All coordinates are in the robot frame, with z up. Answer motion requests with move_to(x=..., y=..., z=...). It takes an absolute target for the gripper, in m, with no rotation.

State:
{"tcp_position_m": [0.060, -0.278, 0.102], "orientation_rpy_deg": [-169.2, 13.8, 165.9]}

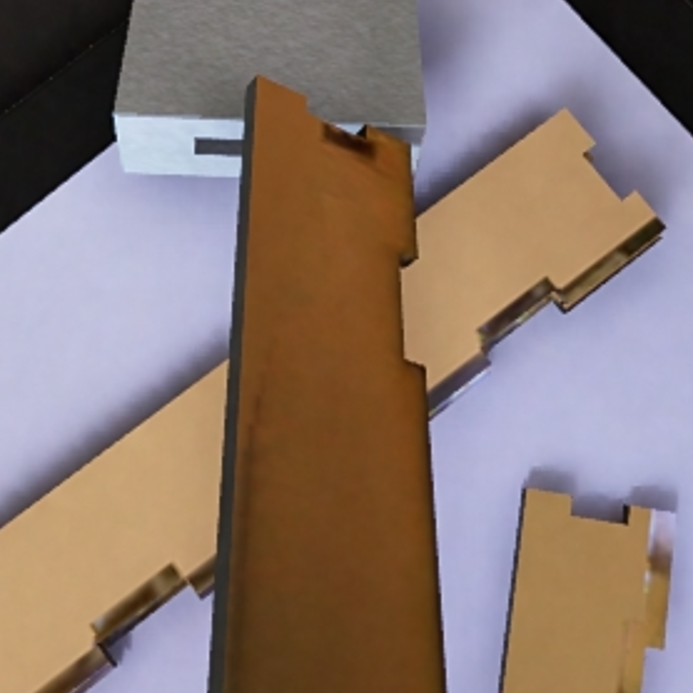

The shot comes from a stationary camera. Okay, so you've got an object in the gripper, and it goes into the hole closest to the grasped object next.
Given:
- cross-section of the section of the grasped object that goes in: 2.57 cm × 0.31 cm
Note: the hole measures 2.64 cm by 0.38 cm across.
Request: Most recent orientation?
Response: [-169.2, 13.8, 165.9]
